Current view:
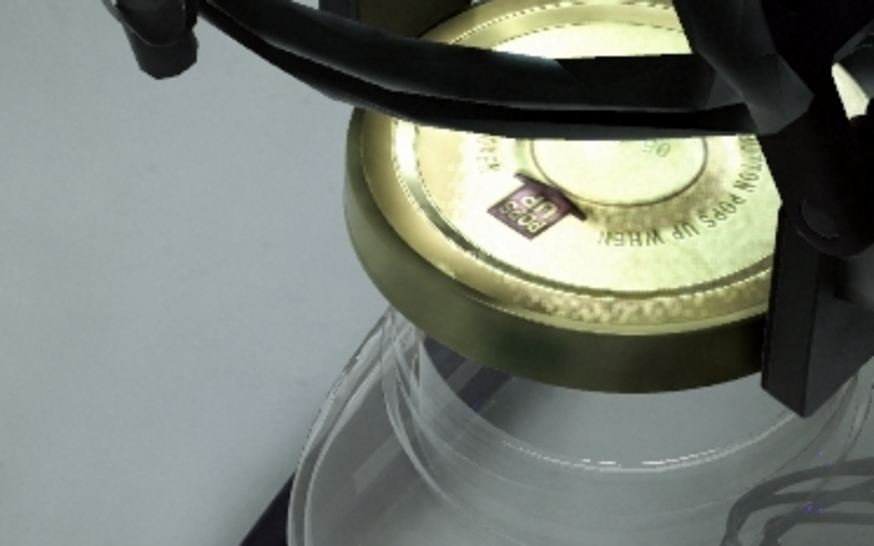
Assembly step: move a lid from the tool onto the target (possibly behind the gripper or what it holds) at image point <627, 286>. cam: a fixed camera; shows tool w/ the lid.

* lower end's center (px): (614, 206)
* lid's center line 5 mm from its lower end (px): (617, 176)
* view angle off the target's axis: 38°
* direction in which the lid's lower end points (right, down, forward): [-0.01, 0.72, 0.69]
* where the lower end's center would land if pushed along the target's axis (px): (614, 257)
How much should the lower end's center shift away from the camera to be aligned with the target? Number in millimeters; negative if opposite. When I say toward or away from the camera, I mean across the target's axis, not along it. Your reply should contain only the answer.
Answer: -4.5
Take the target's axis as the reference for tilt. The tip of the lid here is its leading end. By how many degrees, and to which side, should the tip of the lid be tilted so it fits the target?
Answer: 3° to the right
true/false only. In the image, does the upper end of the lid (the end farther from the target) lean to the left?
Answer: false
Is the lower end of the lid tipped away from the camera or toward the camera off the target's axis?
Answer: toward
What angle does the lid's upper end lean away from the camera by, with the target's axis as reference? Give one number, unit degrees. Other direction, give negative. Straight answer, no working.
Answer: 9
